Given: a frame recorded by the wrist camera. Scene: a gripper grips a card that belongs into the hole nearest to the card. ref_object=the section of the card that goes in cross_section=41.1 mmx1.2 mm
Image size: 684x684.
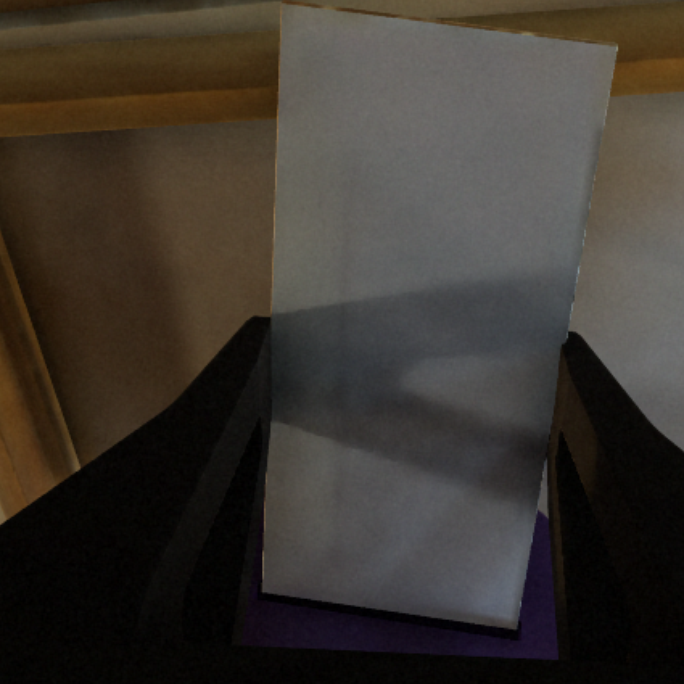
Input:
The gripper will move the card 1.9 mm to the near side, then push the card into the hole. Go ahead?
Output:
Not yet. That move goes the wrong way. Tilt the card's rear end 8° to the near side, pivoting on its leading end. Move the card 1.9 mm to the far side. Then slide it straight in.
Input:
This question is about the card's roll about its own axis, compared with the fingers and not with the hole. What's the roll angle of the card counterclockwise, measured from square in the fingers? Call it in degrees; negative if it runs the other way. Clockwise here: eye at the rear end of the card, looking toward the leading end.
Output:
-7
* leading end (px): (388, 610)
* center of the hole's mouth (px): (386, 610)
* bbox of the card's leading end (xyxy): [261, 587, 515, 633]
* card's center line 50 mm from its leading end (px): (415, 343)
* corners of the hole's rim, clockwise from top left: (256, 579), (522, 621), (520, 641), (250, 598)
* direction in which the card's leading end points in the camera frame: [-0.08, 0.85, 0.51]
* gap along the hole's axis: 2.4 mm
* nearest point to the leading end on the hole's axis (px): (387, 600)
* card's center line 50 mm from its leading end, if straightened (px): (409, 374)
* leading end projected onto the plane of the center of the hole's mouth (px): (387, 619)
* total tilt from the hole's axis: 8°
